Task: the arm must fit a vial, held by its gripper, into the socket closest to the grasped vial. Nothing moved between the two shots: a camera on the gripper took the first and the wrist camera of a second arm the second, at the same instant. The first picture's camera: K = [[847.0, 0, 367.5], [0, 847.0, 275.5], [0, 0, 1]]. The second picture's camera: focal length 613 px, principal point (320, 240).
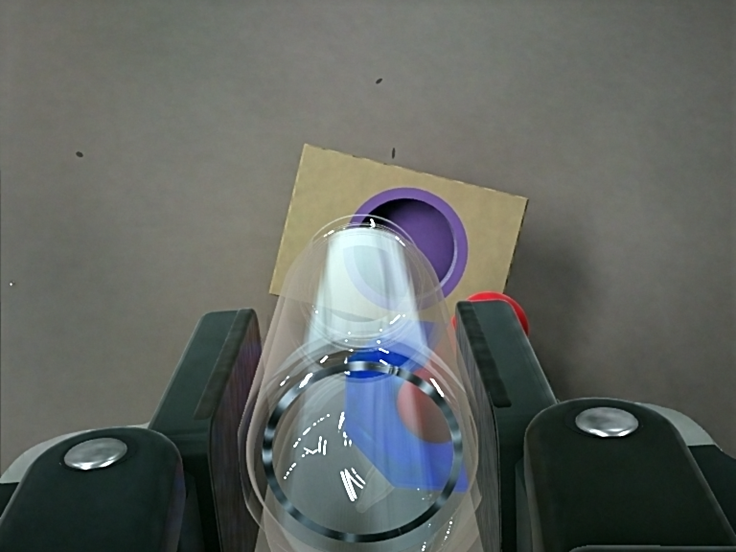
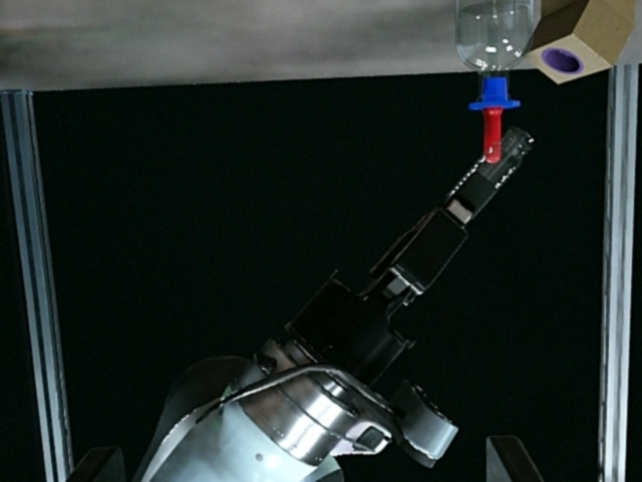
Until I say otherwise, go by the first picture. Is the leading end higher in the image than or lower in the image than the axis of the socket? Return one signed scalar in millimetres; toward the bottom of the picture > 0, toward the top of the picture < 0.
2.0

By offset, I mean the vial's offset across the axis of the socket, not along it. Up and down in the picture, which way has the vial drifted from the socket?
Down

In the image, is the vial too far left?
Yes

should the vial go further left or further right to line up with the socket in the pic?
further right

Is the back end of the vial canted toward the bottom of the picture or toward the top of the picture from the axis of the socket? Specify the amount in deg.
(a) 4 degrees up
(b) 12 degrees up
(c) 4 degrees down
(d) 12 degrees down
d

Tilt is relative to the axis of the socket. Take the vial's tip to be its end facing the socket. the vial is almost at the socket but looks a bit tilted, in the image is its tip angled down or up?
its tip is angled up.

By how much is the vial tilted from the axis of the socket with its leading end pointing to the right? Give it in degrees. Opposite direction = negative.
-3
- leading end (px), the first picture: (361, 274)
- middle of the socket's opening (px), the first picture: (405, 250)
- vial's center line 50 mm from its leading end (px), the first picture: (361, 379)
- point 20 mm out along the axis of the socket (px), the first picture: (404, 253)
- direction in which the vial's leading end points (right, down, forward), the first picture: [-0.01, -0.27, 0.96]
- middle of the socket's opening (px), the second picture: (562, 61)
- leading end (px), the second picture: (521, 136)
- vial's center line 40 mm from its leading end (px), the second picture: (487, 175)
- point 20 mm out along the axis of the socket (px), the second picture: (550, 82)
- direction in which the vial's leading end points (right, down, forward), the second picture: [0.66, -0.75, 0.05]
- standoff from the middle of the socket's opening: 72.6 mm
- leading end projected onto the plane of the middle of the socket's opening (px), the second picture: (564, 56)
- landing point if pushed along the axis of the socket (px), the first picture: (376, 257)
